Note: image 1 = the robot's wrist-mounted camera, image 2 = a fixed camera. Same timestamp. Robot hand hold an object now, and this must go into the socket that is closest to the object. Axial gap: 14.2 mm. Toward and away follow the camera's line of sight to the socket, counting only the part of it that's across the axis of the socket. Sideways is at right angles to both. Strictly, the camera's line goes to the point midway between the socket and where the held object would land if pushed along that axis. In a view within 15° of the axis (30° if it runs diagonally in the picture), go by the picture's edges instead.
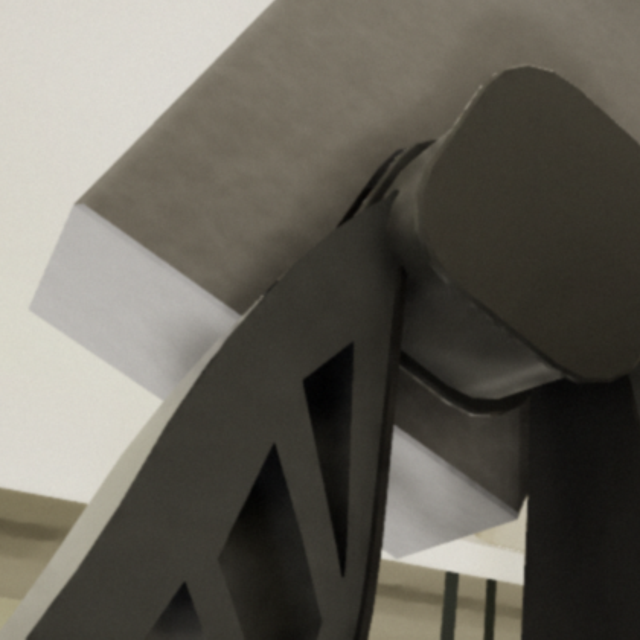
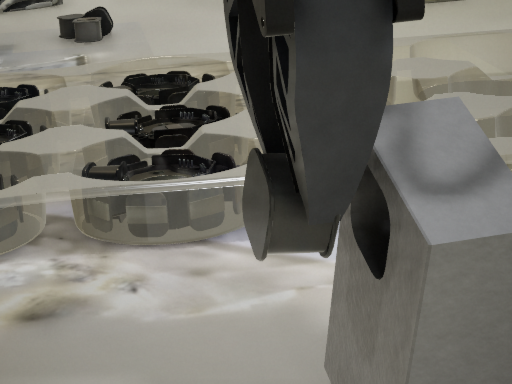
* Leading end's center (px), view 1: [457, 276]
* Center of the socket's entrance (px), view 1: [452, 266]
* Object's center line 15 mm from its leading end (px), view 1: [532, 234]
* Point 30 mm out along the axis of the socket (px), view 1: [587, 161]
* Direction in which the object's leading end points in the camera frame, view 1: [-0.53, 0.33, 0.78]
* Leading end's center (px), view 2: [328, 201]
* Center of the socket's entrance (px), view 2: [369, 219]
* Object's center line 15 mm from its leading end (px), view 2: [276, 203]
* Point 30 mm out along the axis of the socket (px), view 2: [269, 233]
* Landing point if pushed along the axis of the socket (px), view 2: [375, 194]
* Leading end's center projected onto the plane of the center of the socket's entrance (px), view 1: [401, 318]

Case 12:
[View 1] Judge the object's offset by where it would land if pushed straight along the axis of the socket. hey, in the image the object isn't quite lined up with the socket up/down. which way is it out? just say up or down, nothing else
down

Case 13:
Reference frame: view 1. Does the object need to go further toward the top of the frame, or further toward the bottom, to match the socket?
Further toward the top

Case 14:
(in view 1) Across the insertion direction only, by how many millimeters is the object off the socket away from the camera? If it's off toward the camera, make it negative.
-11 mm

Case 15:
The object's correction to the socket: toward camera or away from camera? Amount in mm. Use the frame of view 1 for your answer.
Away from camera, 11 mm.

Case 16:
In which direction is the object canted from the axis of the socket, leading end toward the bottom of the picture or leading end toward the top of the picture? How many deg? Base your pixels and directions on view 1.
4° up

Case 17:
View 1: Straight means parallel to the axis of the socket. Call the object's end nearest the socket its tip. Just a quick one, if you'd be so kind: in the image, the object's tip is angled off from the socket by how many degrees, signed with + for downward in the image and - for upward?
-4°

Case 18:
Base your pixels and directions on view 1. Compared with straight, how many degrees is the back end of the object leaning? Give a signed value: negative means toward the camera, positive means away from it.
-4°

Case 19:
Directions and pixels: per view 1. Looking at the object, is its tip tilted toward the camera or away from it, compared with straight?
away

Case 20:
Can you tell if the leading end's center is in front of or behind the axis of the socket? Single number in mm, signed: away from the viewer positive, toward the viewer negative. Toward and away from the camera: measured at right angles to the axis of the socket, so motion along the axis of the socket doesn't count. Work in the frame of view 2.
-9

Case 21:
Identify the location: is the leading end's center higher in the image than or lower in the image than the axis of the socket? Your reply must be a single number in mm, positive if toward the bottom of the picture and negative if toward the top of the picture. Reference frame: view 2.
-7

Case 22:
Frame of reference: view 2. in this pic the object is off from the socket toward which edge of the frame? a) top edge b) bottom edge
a
